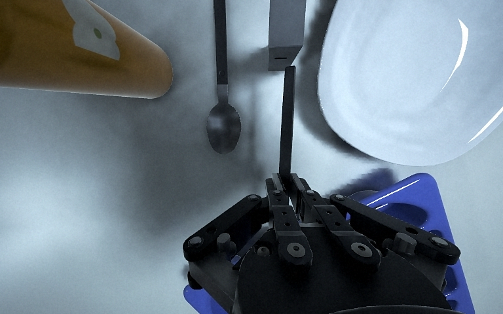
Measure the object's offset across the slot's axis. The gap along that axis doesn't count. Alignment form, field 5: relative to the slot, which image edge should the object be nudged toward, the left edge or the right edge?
Left edge
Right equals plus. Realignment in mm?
-7.9 mm
